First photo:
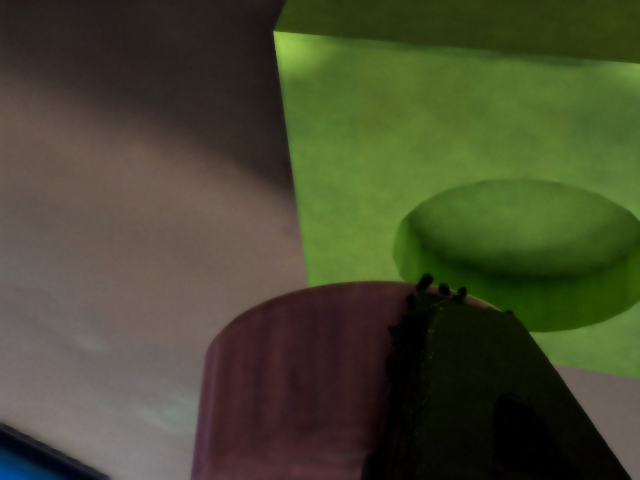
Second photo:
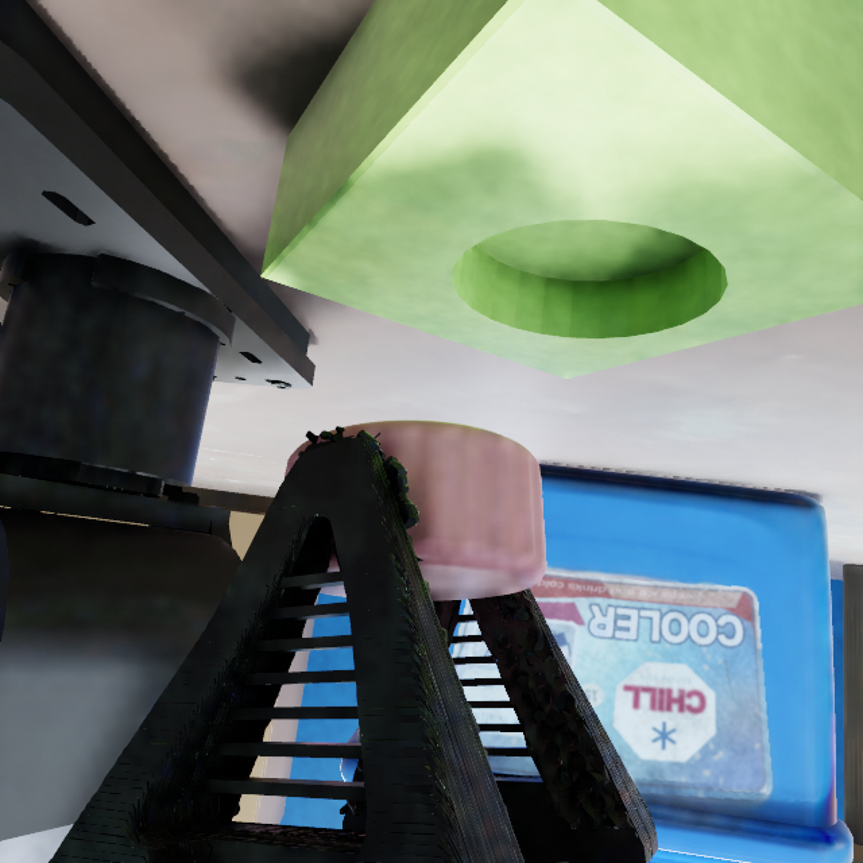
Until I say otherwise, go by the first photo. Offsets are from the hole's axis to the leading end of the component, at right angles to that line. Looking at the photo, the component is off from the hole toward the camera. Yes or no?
Yes
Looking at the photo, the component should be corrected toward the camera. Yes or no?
No
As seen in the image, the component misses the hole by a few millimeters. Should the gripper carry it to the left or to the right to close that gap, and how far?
To the right, 25.5 mm
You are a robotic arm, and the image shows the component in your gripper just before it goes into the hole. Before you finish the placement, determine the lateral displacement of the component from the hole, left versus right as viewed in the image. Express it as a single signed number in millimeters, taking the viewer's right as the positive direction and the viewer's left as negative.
-25.5 mm
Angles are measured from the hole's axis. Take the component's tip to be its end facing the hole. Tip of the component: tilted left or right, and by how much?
Left by 13°
